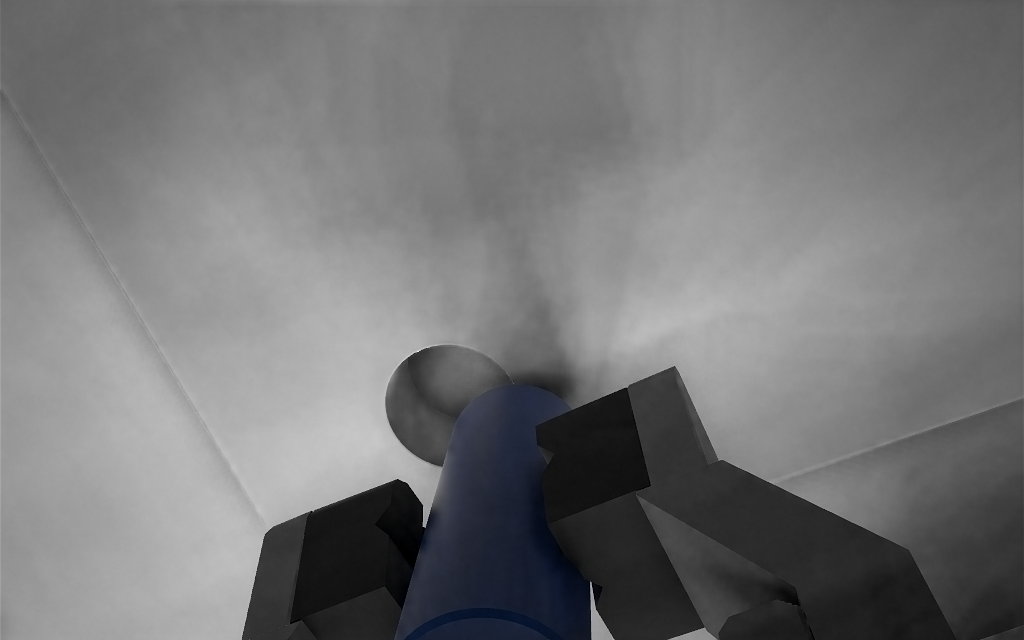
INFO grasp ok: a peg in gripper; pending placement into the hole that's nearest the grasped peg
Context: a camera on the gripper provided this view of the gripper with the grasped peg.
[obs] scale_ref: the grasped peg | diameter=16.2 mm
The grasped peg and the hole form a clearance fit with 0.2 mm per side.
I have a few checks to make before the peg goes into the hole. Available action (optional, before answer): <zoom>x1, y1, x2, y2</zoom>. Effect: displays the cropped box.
<zoom>290, 150, 780, 640</zoom>
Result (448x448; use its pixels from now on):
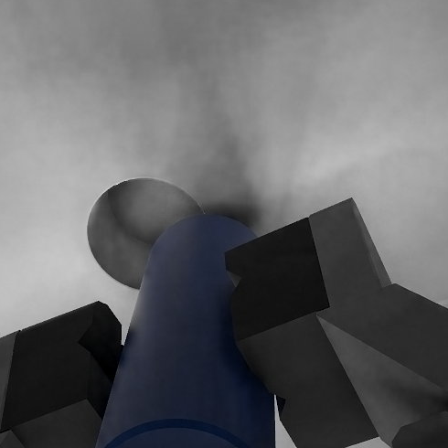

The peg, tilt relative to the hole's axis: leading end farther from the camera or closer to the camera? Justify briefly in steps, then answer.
If it were straight, the peg would be seen about 28° from end-on
It's seen about 24° from end-on
Its tail end leans 28 - 24 = 4° closer to the camera, so its leading end points farther from the camera
So: Farther

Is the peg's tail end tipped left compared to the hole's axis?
No

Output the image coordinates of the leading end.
(209, 271)

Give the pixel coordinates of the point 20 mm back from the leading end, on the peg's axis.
(200, 343)

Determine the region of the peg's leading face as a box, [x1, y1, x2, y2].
[147, 213, 271, 327]

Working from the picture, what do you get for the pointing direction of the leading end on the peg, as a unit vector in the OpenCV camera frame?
[0.06, -0.29, 0.95]

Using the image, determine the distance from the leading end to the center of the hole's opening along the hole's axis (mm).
5.5

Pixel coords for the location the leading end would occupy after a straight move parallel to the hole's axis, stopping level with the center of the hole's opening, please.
(213, 252)

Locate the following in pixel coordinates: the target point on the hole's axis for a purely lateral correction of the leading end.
(141, 254)

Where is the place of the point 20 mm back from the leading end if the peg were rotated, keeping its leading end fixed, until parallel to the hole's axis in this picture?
(190, 355)
